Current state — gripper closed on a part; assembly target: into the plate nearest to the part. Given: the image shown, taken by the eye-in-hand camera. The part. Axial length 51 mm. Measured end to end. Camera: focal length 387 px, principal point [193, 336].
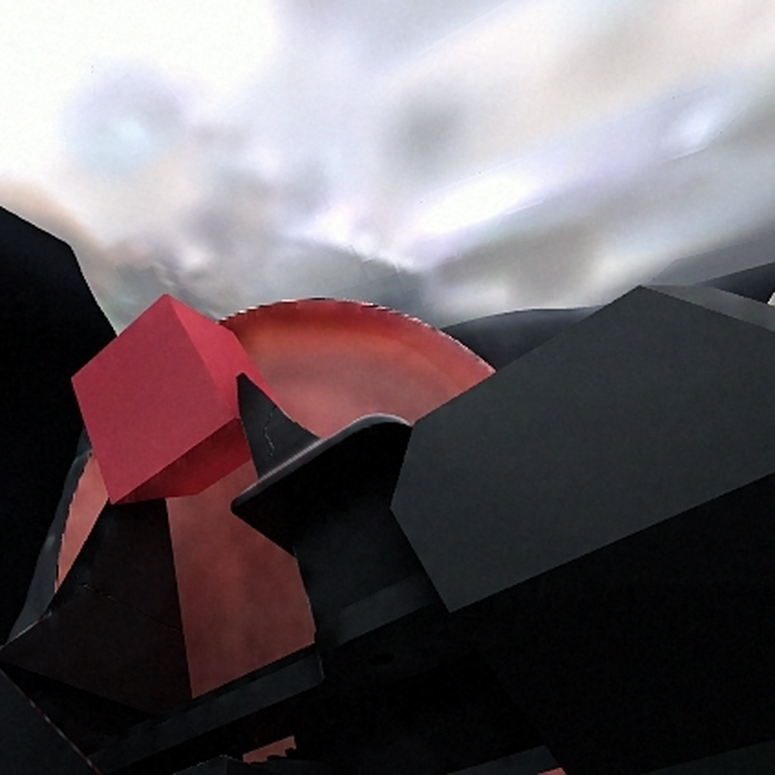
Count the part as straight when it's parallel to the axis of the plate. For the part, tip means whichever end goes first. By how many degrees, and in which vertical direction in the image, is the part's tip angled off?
15° up
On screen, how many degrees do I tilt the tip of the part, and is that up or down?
15°, down
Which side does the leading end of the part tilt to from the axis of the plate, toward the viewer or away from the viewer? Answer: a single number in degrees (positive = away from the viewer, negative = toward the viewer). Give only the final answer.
14
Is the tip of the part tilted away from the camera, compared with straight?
Yes
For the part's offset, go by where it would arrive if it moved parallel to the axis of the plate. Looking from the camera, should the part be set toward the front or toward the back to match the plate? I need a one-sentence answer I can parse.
It should be set toward the front.
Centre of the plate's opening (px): [239, 497]
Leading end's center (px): [216, 410]
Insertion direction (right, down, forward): [0.55, 0.56, 0.62]
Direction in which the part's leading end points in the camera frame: [0.53, 0.25, 0.81]
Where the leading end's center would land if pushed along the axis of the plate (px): [230, 423]
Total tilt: 21 deg
